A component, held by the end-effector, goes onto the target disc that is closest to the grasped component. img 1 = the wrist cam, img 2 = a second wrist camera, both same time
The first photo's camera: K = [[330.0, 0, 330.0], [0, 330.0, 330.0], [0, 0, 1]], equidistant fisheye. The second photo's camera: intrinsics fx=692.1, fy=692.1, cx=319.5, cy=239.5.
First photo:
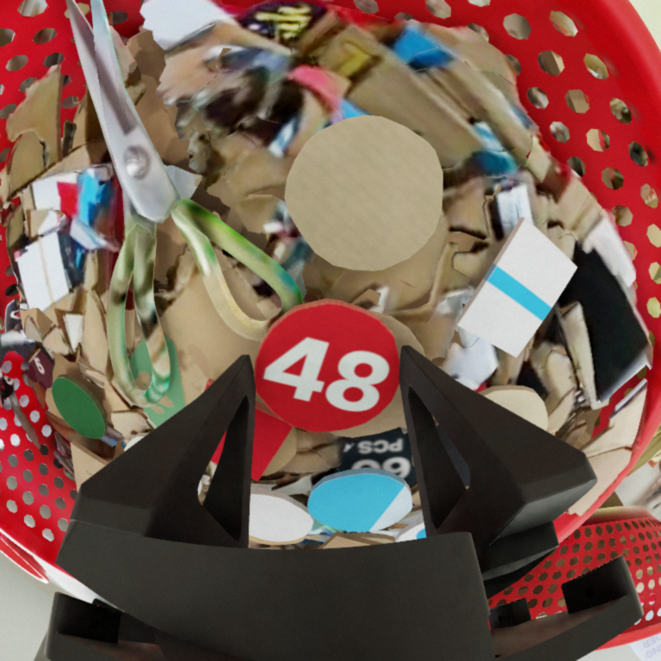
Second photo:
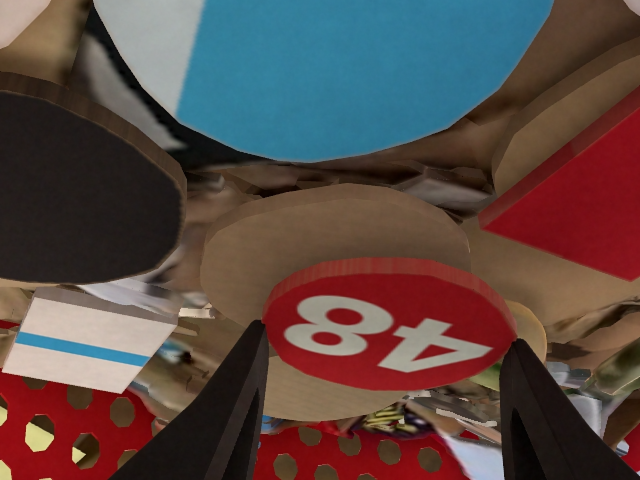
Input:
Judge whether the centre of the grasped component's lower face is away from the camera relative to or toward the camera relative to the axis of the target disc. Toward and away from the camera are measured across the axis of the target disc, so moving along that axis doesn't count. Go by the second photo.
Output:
away
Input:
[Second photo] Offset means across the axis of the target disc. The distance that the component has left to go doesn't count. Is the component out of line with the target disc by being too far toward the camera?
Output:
No
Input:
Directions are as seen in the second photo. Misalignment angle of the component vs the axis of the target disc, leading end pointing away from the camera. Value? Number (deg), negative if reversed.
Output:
1
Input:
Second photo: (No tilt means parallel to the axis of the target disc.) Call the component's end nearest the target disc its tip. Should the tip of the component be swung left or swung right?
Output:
It should be swung left.
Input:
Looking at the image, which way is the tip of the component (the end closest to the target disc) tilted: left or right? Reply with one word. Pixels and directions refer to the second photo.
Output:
right
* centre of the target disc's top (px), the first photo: (358, 382)
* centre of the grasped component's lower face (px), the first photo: (326, 370)
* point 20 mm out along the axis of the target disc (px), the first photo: (359, 413)
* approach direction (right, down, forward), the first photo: [0.06, -0.41, 0.91]
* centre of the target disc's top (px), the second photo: (332, 283)
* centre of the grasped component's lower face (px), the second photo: (387, 326)
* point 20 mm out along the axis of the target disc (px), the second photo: (335, 368)
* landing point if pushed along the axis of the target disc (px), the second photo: (385, 303)
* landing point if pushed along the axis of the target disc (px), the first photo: (327, 362)
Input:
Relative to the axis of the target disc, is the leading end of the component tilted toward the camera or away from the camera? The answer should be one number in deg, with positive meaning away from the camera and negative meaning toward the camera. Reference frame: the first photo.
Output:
0
